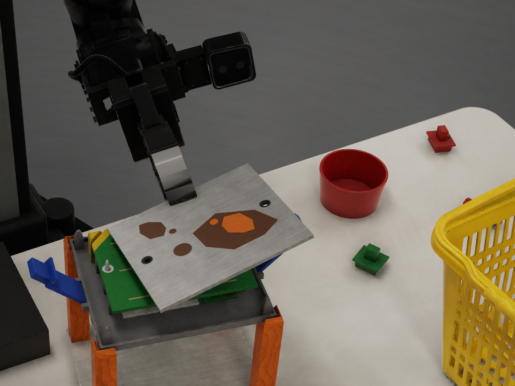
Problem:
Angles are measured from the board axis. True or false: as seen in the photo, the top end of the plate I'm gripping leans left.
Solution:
True

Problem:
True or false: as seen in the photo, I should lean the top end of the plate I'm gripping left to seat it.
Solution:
False

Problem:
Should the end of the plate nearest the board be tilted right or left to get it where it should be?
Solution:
left

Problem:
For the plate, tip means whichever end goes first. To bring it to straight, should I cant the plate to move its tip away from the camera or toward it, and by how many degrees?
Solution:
Tip away from the camera, 2°

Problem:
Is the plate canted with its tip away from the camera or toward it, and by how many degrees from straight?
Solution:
Tip toward the camera, 2°

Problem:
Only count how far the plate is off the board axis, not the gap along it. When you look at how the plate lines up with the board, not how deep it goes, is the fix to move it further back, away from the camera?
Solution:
Yes

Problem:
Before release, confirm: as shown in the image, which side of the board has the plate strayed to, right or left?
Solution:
Right

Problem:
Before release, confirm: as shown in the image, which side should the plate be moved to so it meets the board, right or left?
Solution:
Left

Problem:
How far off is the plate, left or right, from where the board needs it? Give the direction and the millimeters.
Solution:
31 mm right

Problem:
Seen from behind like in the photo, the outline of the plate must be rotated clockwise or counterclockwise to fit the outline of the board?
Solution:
clockwise
